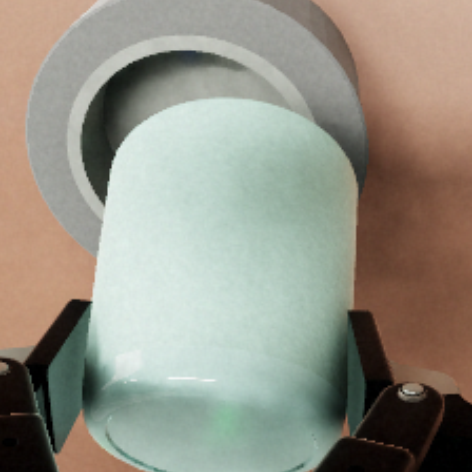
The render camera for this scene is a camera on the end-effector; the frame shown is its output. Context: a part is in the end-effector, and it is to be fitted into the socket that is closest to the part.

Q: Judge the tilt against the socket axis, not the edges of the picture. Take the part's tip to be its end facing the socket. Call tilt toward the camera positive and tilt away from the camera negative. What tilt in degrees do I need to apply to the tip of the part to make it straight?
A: -12.8°

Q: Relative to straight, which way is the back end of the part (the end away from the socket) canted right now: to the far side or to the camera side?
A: Far side

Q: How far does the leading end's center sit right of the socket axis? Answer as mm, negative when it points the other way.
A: 15.3

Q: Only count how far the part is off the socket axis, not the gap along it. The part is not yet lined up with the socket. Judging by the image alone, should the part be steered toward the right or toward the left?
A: Toward the left

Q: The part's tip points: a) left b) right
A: a

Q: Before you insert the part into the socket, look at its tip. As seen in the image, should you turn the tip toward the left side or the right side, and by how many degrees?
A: The right side, 3.5 degrees
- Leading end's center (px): [232, 196]
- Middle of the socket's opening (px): [191, 158]
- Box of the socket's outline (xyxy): [81, 50, 306, 251]
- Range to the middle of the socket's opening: 22.0 cm
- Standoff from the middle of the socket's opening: 19.3 mm
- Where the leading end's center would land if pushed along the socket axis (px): [237, 166]
